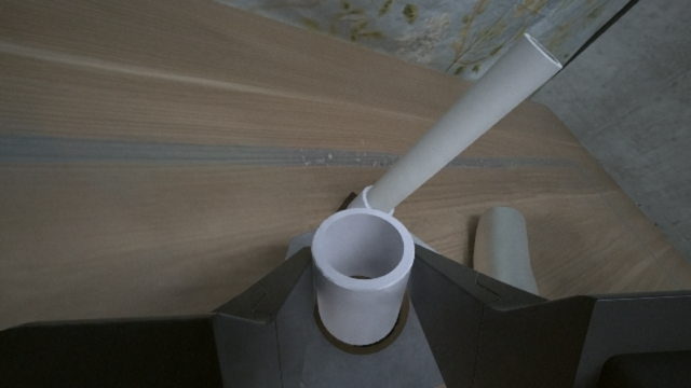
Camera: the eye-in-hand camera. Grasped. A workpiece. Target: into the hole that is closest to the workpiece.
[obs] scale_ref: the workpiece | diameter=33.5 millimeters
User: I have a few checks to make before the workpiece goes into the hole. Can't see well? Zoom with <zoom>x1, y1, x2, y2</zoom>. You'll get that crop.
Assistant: <zoom>260, 168, 480, 388</zoom>
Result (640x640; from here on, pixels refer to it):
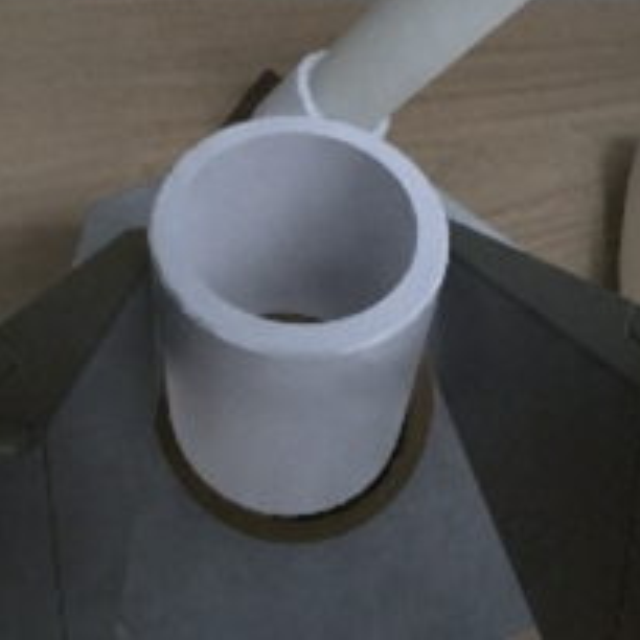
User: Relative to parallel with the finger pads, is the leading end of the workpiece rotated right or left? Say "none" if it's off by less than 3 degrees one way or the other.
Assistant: none
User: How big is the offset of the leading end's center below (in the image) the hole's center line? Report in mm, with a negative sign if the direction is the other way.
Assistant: +2.7
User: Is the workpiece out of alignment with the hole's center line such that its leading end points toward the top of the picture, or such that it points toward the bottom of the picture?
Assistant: Down
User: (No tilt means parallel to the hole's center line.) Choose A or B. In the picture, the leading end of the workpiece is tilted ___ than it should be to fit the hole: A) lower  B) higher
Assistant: A
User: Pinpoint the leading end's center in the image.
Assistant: [285, 393]
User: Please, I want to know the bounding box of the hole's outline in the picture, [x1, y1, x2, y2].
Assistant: [168, 260, 415, 520]
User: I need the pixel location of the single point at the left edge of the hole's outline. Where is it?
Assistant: [168, 383]
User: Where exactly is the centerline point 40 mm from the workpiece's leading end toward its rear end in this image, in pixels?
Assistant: [297, 221]
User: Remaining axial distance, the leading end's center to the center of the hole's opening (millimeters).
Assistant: Unclear from nearly end-on: about 0 to 12 mm. A side view would help.
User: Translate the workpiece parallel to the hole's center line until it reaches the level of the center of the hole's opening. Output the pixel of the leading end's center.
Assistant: [289, 400]
